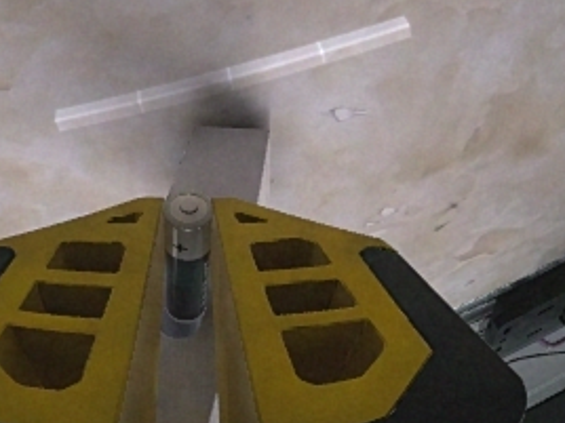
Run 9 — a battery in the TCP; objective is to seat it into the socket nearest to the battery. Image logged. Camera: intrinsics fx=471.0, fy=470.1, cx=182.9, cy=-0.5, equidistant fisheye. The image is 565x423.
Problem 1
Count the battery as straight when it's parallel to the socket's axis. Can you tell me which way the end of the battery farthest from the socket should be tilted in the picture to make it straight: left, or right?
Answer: Left
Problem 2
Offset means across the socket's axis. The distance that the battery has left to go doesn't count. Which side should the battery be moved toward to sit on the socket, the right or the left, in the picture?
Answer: left
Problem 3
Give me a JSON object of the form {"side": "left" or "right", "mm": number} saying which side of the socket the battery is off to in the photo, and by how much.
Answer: {"side": "right", "mm": 2.4}
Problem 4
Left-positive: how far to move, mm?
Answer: 2.4 mm
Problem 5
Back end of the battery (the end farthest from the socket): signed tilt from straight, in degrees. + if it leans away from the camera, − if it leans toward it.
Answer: -5.9°
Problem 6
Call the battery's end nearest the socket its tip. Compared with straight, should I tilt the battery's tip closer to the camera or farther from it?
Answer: Closer to the camera.
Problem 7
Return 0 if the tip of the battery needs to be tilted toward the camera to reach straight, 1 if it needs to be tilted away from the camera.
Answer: 0
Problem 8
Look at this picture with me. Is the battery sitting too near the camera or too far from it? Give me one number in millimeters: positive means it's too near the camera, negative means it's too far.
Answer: -1.9 mm
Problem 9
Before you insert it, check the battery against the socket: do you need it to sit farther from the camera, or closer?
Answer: Closer
